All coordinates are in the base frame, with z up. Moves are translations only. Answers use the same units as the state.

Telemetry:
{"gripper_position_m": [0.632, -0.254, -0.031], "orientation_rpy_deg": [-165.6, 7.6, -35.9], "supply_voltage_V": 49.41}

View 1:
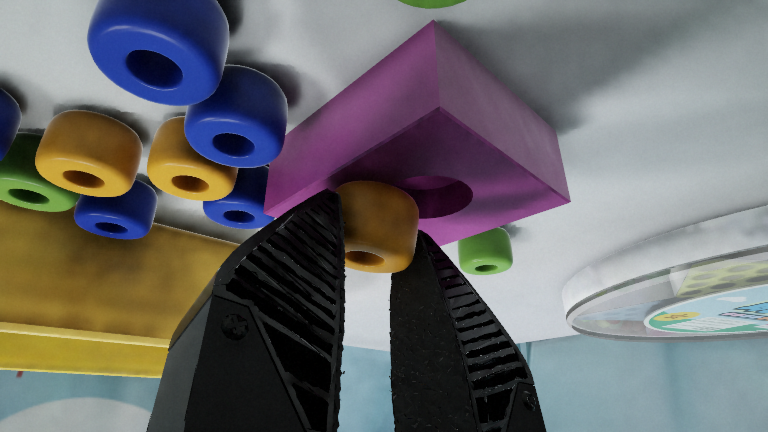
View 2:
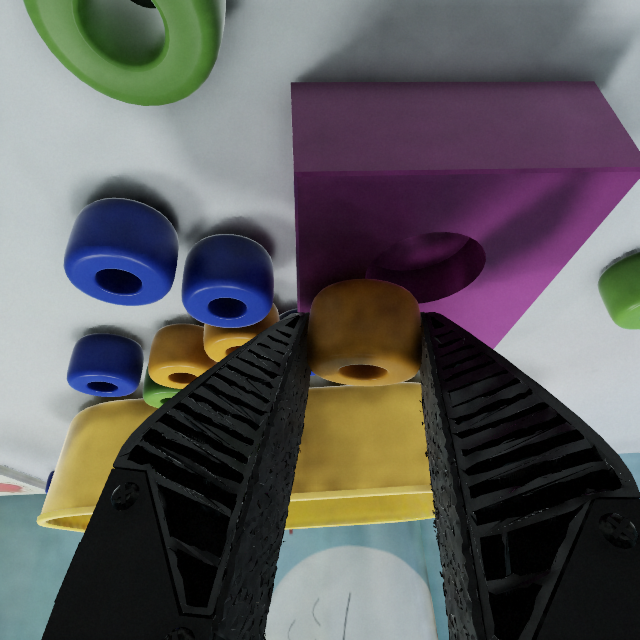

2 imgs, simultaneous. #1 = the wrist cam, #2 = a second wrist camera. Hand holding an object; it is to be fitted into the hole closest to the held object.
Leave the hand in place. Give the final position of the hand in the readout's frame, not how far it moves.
[0.632, -0.254, -0.031]
